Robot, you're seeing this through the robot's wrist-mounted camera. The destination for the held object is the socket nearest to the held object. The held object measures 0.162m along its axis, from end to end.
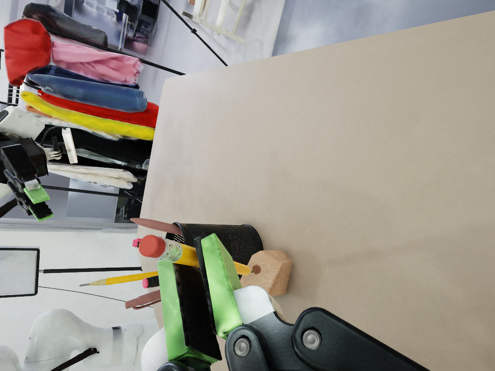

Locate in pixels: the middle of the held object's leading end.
[252, 272]

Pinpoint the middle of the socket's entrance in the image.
[256, 269]

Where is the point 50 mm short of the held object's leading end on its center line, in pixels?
[238, 268]

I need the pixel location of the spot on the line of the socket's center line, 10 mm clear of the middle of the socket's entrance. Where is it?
[254, 271]

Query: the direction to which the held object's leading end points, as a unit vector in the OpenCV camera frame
[0.21, 0.35, 0.91]

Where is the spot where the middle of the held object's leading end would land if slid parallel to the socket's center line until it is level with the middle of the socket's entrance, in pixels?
[252, 271]

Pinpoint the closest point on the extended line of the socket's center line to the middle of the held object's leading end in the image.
[255, 270]

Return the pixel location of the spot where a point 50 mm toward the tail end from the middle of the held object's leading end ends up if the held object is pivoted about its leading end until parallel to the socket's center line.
[237, 284]

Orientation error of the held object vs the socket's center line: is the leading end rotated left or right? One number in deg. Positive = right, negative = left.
0

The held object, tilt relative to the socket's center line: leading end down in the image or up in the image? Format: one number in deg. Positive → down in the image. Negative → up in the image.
12

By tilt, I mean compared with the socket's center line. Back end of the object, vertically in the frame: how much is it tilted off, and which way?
12°, up

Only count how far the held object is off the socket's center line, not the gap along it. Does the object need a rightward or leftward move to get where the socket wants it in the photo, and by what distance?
Rightward, 3.3 mm
